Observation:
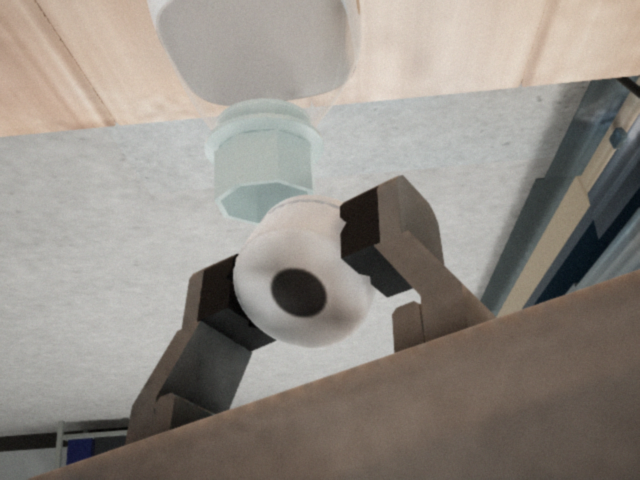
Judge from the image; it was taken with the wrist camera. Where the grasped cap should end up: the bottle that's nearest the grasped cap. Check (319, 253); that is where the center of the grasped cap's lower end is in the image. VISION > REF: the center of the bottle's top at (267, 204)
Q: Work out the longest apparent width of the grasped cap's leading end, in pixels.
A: 132

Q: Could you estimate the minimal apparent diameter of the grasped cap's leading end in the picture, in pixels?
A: 109

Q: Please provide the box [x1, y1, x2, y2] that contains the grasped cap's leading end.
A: [256, 193, 384, 308]

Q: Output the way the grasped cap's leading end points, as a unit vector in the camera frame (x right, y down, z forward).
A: [0.26, -0.48, 0.84]

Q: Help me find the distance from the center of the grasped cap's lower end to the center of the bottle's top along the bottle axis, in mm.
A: 15.4

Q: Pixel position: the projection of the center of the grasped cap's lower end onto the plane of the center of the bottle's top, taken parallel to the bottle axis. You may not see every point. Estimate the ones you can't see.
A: (315, 196)

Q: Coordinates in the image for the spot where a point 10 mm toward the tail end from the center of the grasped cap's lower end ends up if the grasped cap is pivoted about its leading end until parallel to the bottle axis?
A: (322, 293)

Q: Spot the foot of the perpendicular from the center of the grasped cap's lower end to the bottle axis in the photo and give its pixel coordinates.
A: (269, 261)

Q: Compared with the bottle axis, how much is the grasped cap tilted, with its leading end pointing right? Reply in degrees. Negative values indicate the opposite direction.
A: 18

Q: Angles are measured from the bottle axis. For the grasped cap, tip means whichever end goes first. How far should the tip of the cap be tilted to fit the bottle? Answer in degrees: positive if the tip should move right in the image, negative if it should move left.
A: -18°

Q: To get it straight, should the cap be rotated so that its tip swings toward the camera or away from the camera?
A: Toward the camera

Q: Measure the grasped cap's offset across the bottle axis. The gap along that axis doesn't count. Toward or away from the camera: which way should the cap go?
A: Away from the camera

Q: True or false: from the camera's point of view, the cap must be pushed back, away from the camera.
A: True

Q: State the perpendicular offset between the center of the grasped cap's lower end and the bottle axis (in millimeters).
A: 12.6
